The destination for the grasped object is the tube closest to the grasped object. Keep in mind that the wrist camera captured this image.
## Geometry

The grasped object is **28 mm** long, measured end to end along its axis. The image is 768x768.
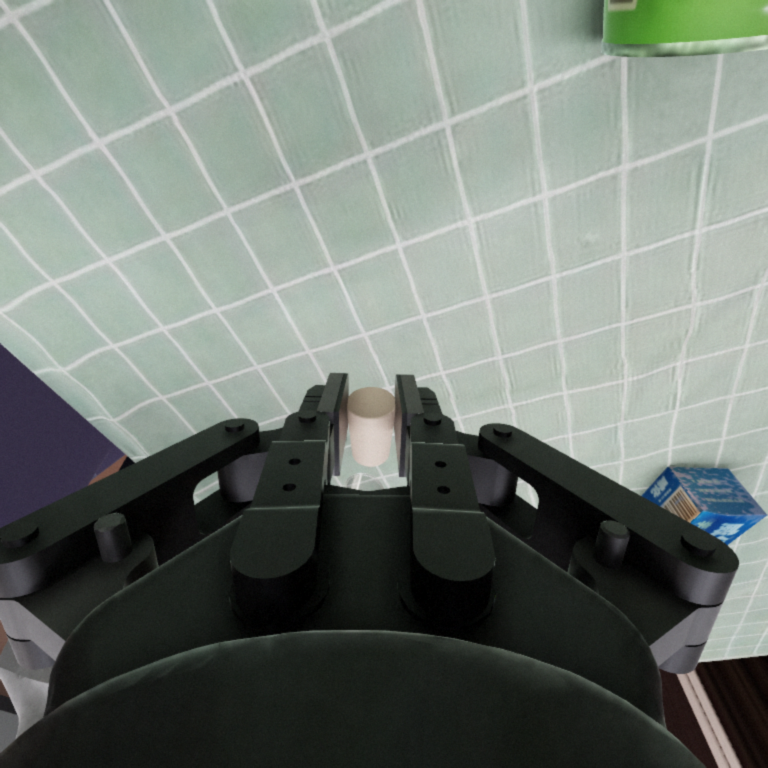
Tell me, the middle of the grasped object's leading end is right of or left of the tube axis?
Left
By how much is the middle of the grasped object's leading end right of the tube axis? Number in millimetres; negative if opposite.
-2
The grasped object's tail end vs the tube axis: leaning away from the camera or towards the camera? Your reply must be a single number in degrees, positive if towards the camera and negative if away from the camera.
-1
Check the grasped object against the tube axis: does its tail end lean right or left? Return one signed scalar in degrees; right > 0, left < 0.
-12
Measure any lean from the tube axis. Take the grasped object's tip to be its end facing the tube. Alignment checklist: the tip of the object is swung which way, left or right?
right
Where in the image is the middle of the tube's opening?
(364, 490)
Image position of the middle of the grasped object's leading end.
(370, 453)
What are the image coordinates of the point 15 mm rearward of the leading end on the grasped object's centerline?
(371, 426)
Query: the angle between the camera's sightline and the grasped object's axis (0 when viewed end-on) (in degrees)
43°
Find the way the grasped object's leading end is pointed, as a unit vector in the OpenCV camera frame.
[-0.03, 0.79, 0.61]
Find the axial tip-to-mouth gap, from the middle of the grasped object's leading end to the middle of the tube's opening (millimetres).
26 mm
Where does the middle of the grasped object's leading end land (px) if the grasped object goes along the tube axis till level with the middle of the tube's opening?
(359, 489)
